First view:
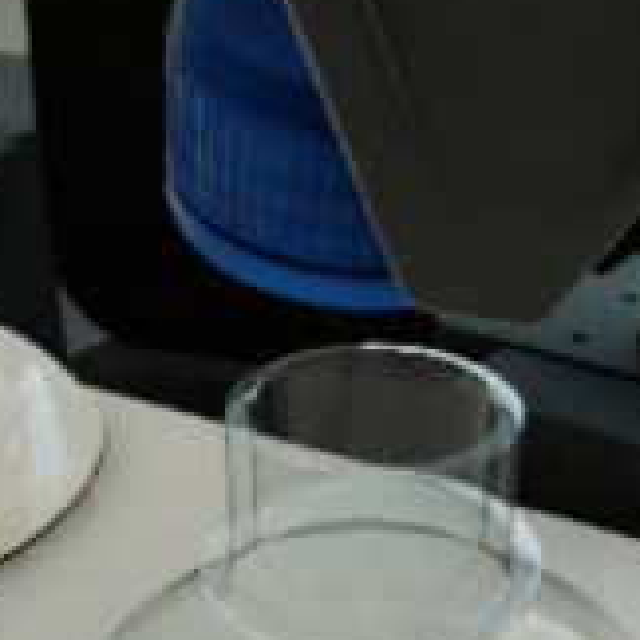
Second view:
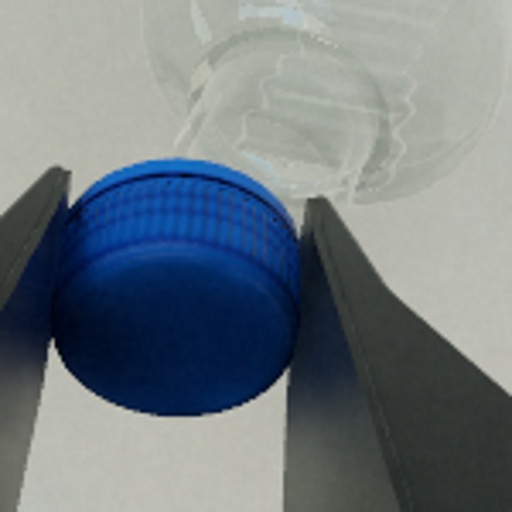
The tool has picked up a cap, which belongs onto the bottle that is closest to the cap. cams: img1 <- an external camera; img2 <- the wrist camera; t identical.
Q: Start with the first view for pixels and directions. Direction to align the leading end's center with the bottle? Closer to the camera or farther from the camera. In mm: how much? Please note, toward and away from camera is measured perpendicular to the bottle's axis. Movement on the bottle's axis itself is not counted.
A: 5.3 mm closer
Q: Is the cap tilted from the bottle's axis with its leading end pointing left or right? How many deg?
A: 6° left
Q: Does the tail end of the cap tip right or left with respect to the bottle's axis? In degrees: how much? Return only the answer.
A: 6° right
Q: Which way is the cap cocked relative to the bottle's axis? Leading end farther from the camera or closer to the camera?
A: farther
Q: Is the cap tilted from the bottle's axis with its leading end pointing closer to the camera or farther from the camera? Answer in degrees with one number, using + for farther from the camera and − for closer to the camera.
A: 16
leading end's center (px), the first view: (354, 189)
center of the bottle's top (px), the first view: (371, 404)
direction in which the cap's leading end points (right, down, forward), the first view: [-0.02, 0.65, 0.76]
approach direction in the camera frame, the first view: [0.05, 0.84, 0.55]
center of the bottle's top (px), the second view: (257, 183)
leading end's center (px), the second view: (179, 252)
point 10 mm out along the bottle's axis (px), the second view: (237, 226)
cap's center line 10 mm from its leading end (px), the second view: (176, 305)
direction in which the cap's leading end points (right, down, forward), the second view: [0.06, -0.52, 0.85]
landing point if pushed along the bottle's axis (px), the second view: (220, 174)
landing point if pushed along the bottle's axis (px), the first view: (353, 377)
